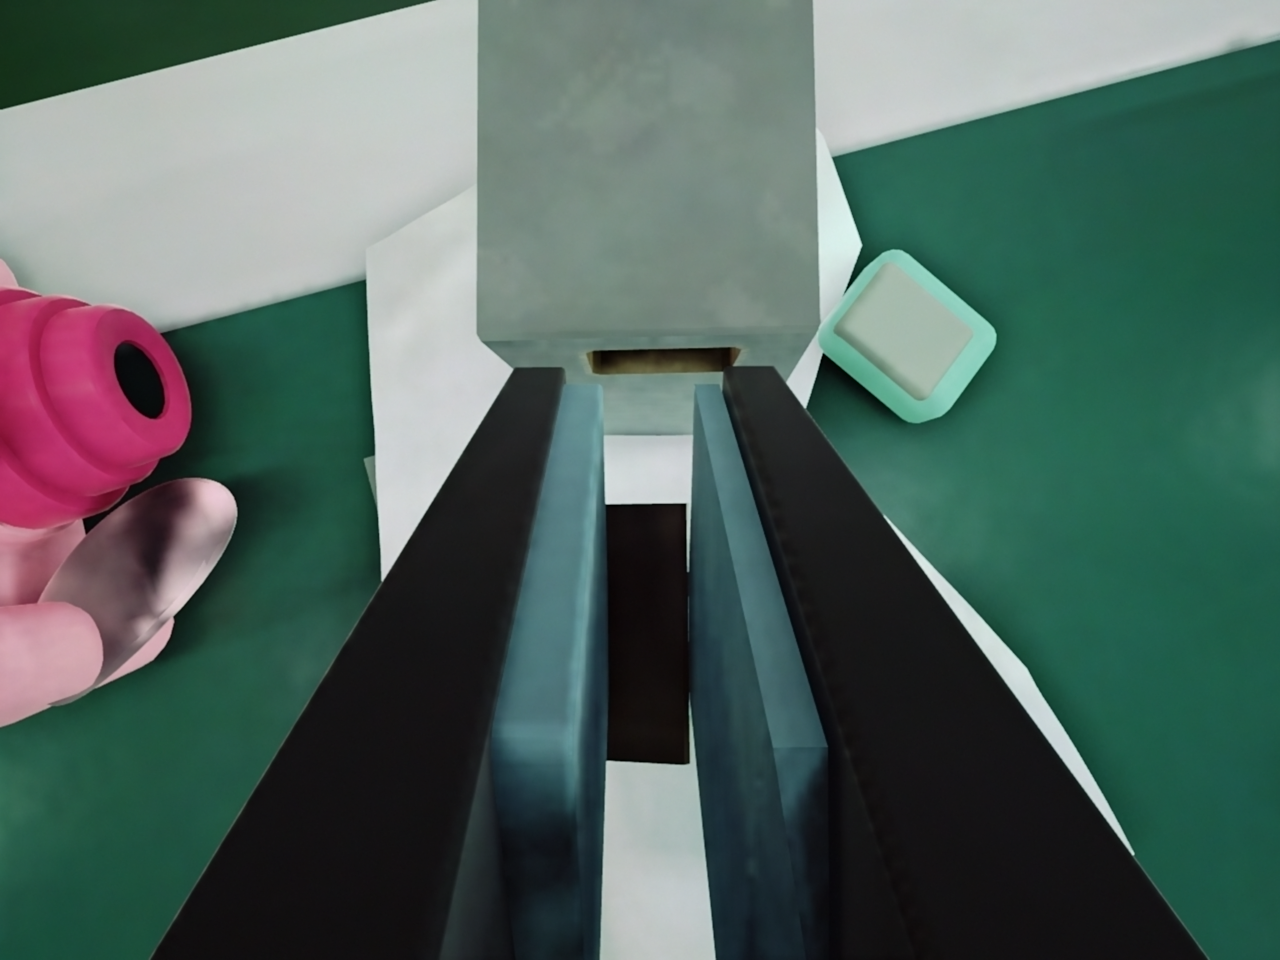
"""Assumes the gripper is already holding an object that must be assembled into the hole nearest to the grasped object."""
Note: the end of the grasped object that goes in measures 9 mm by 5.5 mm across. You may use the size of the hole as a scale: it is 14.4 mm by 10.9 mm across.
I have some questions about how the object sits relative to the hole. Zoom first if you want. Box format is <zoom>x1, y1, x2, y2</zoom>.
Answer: <zoom>280, 60, 940, 720</zoom>
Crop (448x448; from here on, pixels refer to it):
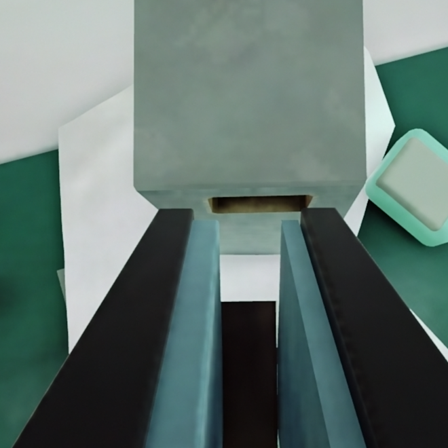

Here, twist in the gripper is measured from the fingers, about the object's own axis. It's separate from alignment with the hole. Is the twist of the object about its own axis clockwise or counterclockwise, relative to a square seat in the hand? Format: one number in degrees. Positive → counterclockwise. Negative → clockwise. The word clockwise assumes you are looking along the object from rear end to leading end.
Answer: +12

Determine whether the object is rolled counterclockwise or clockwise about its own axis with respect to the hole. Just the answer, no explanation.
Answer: counterclockwise

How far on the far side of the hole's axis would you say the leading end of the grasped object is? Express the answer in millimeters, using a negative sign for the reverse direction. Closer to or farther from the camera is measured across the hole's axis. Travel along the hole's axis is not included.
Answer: -0.5

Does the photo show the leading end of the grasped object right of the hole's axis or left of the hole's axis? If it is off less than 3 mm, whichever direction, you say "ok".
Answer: ok

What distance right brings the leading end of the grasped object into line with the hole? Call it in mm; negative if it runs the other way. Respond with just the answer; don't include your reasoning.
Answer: +2.0

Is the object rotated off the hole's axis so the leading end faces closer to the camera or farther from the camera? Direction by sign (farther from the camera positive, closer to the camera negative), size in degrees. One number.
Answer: -1

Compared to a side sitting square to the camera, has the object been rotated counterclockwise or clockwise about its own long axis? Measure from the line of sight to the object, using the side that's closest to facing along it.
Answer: counterclockwise

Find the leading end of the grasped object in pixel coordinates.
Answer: [245, 300]

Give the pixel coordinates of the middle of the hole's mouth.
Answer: [259, 205]

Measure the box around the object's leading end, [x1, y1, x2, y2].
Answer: [209, 300, 280, 301]

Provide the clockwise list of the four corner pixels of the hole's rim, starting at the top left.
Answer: [201, 197], [313, 194], [309, 211], [213, 213]

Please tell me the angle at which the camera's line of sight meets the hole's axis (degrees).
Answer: 78 degrees

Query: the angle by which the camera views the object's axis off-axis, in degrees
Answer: 90 degrees

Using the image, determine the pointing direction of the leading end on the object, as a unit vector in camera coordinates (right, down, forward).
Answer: [-0.01, -1.00, 0.04]

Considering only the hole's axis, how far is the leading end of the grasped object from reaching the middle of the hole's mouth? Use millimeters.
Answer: 13.3 mm

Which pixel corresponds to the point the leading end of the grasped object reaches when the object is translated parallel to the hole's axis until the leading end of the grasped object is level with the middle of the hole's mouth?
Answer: [244, 204]
